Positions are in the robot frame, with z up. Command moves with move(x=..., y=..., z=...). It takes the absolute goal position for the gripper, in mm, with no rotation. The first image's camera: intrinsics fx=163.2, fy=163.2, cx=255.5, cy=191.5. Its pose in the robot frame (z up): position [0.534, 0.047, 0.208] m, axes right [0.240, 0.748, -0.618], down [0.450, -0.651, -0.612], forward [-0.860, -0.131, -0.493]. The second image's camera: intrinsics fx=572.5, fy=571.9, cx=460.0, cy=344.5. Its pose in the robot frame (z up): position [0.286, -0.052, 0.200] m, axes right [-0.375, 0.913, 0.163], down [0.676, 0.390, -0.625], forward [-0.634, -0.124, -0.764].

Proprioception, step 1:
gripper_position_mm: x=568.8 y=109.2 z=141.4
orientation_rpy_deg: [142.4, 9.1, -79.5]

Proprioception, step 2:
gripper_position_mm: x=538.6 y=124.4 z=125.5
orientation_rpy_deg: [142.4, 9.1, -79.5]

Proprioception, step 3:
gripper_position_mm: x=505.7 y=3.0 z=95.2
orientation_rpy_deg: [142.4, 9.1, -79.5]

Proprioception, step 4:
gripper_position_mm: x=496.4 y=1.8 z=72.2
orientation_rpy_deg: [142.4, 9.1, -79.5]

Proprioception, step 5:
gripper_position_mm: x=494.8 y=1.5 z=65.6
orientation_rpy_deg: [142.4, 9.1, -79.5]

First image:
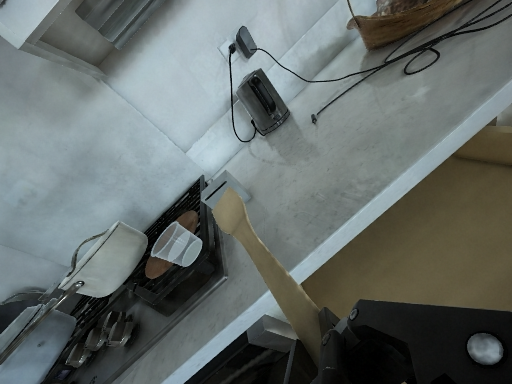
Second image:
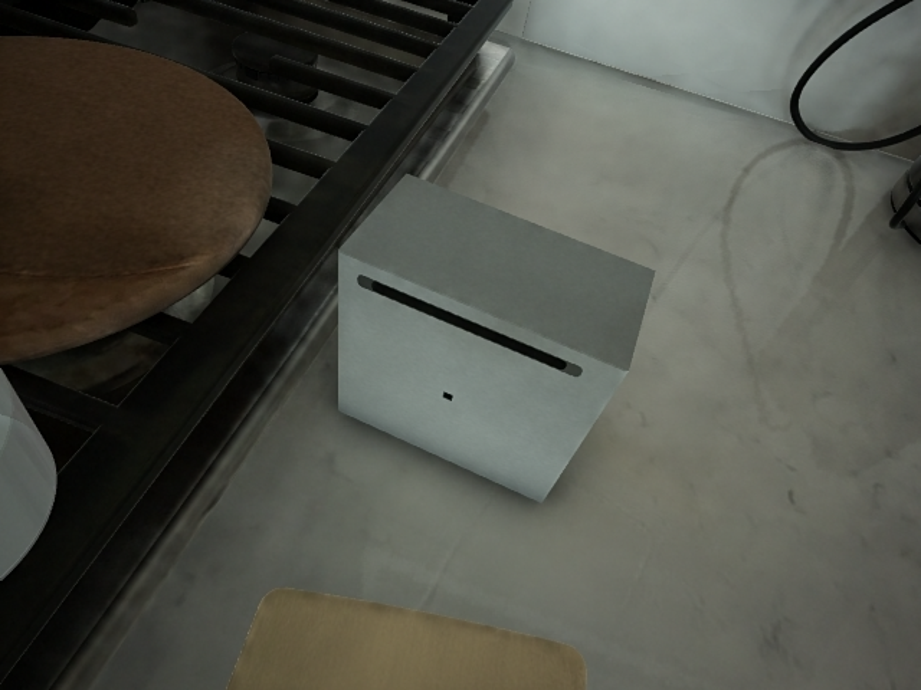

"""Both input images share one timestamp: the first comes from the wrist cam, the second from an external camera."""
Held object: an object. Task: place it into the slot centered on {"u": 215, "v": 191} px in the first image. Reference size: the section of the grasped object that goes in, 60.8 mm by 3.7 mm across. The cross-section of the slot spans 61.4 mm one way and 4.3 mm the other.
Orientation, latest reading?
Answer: [142.4, 9.1, -79.5]

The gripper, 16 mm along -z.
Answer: move(x=494.8, y=1.5, z=49.6)
